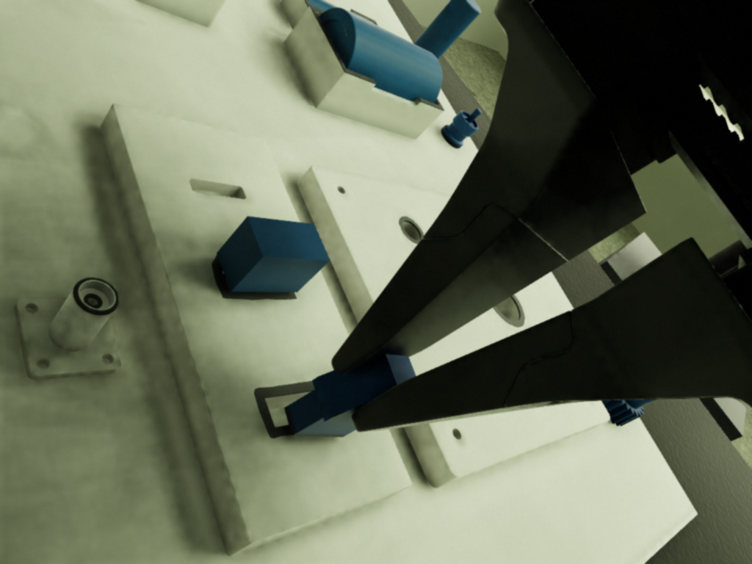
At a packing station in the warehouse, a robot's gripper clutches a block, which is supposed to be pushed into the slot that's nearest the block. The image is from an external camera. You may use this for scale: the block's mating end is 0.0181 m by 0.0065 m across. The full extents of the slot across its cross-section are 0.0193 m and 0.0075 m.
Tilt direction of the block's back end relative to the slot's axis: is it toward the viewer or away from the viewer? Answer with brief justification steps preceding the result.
Leading end at (314, 422)
20 mm back along its center line: (382, 384)
If it were straight, that would be at (369, 383)
The difference has a component of 11.7 px away from the viewer
At about 3.03 px/mm, that's 11.7 / 3.03 = 3.9 mm
Its back end leans asin(3.9 / 20) = 11° that way, so its leading end points toward the viewer
Final answer: Away
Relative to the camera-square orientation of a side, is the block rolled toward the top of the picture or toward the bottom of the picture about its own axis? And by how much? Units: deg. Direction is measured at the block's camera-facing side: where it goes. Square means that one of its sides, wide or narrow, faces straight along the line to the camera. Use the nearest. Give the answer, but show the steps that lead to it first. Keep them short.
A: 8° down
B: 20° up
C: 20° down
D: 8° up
Across its leading end, its midline runs from (310, 409) to (318, 436)
Square to the camera, that would run from (308, 410) to (321, 435)
So it's rolled about 20° toward the top of the picture
Final answer: B
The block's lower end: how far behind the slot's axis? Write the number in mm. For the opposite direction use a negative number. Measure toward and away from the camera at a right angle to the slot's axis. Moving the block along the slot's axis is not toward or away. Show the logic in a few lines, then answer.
Leading end at (314, 422), slot at (302, 406)
Gap along the axis ≈ 3.2 mm
Pushed straight in, it lands at (306, 428)
Its miss has a component of 9.2 px toward the viewer
Scale that way ≈ 3.21 px/mm
Offset = 9.2 / 3.21 = 2.9 mm
Final answer: -2.9
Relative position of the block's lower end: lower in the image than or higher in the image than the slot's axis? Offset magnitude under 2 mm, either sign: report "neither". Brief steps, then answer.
Leading end at (314, 422), slot at (302, 406)
Gap along the axis ≈ 3.2 mm
Pushed straight in, it lands at (306, 428)
Its miss has a component of 20.4 px toward the bottom of the picture
Scale that way ≈ 4.32 px/mm
Offset = 20.4 / 4.32 = 4.7 mm
Final answer: Lower
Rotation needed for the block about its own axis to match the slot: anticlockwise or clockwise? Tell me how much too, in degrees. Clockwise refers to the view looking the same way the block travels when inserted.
Anticlockwise, 6°
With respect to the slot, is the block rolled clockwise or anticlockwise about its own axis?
Clockwise
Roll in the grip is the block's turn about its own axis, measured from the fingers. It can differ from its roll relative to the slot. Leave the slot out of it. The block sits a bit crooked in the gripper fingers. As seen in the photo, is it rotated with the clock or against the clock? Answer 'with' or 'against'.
with
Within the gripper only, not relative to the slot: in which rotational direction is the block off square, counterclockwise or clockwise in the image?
Clockwise
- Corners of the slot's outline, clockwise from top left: (263, 396), (326, 387), (337, 415), (274, 427)
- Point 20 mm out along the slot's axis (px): (353, 366)
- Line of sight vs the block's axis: 55°
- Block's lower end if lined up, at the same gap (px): (310, 400)
